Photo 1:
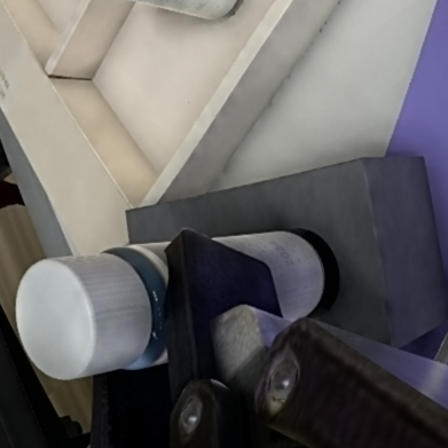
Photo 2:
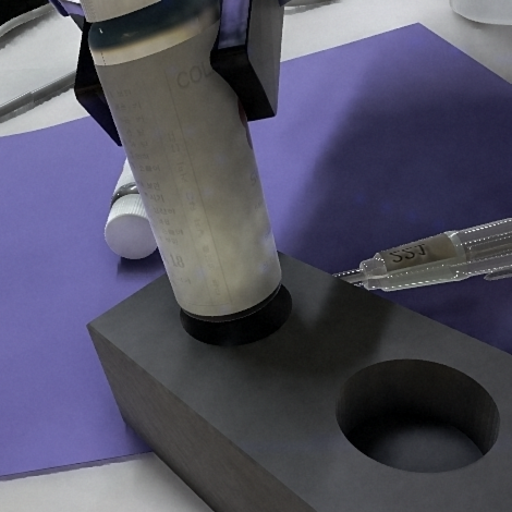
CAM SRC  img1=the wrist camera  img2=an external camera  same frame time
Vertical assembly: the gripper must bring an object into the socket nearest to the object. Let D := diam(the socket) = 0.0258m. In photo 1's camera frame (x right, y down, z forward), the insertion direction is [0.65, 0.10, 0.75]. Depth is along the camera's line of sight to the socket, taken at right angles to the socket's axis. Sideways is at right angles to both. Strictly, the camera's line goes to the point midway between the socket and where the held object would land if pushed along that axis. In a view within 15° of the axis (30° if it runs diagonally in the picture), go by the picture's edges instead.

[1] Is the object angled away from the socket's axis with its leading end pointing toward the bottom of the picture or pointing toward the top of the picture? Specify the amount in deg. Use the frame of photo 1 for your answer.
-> 0°
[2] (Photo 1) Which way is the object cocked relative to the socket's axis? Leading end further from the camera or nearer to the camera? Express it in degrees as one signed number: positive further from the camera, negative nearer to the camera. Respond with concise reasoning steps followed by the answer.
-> If it were straight, the object would be seen about 37° from end-on
It's seen about 31° from end-on
Its tail end leans 37 - 31 = 6° nearer to the camera, so its leading end points further from the camera
Answer: 6
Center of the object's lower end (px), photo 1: (286, 276)
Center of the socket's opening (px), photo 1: (298, 275)
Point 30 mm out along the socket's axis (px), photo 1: (223, 293)
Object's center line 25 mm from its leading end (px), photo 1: (232, 288)
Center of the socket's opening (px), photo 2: (234, 307)
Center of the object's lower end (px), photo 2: (229, 292)
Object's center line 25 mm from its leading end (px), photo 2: (202, 196)
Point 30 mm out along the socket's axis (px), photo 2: (214, 196)
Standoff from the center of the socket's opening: 4.9 mm
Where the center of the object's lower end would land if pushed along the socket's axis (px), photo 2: (232, 308)
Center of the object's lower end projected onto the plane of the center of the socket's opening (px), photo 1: (297, 273)
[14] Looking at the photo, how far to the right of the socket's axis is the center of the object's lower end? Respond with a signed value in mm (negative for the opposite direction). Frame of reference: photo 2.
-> -0.4
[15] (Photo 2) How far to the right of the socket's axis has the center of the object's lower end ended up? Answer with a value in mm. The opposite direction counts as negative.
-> -0.4
